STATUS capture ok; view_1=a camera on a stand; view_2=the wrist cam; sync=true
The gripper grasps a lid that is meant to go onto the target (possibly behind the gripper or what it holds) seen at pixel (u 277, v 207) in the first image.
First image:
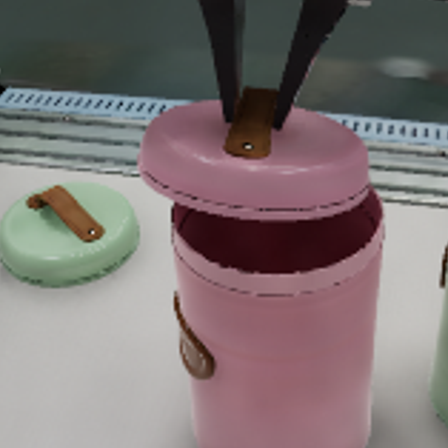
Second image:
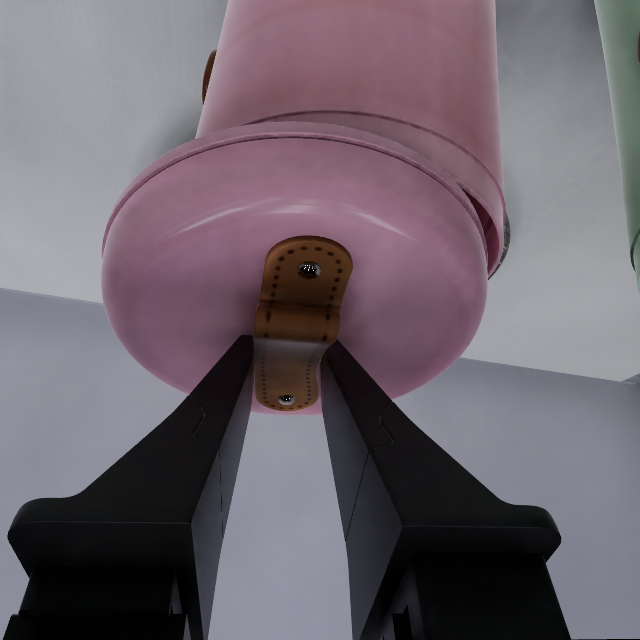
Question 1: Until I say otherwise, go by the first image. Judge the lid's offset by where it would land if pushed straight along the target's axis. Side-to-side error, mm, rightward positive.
-11.4 mm
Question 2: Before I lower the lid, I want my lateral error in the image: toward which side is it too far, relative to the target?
The left.
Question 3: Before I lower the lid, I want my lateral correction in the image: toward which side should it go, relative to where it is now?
The right.
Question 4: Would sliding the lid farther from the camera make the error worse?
Yes
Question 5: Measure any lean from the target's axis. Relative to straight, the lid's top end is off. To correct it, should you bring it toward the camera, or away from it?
toward
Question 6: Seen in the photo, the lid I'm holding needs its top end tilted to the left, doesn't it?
Yes
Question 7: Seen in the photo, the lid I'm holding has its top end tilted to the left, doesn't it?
No
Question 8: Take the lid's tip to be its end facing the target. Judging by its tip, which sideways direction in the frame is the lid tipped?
Left
